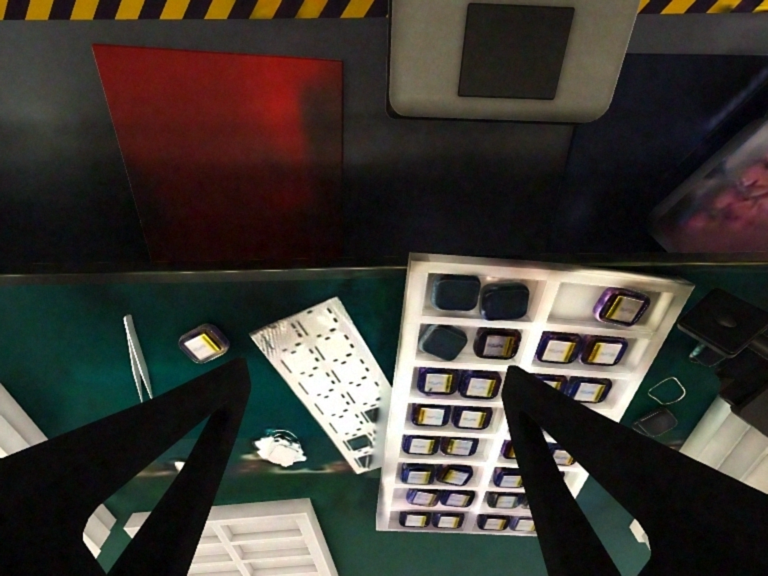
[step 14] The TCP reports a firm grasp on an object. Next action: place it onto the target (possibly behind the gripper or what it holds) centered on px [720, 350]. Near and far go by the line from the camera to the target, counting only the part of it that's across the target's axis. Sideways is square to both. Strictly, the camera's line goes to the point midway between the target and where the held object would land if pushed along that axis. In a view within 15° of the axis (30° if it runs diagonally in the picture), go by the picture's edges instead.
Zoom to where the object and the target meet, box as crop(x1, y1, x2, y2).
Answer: crop(628, 300, 768, 440)
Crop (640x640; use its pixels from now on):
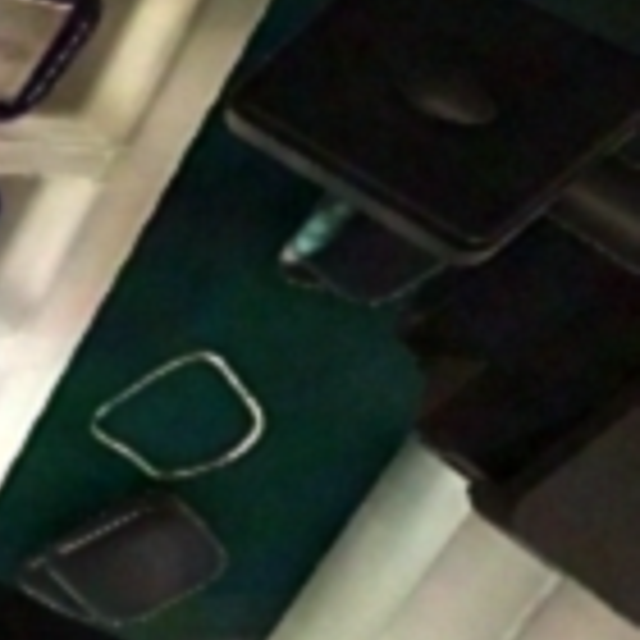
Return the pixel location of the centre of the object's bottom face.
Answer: [514, 300]
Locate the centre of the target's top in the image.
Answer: [421, 228]
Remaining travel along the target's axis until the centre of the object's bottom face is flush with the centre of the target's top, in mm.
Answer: 29.2 mm
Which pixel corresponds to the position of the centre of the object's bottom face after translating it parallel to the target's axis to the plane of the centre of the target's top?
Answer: [399, 222]
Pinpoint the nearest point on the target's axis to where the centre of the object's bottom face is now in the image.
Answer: [537, 306]
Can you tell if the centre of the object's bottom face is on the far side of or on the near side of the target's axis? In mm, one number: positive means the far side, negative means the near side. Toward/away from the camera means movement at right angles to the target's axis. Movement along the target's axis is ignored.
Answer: -6.5
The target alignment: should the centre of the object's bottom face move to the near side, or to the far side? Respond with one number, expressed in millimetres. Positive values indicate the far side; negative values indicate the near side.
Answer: 6.5
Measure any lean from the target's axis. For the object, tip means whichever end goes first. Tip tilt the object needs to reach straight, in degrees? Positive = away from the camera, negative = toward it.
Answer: -7°
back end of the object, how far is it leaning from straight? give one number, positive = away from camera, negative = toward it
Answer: -7°
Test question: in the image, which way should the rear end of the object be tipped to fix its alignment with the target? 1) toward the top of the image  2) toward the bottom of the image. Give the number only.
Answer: 2
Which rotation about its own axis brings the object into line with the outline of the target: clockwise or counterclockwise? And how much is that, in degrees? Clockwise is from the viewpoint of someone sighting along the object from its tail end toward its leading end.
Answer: 0°
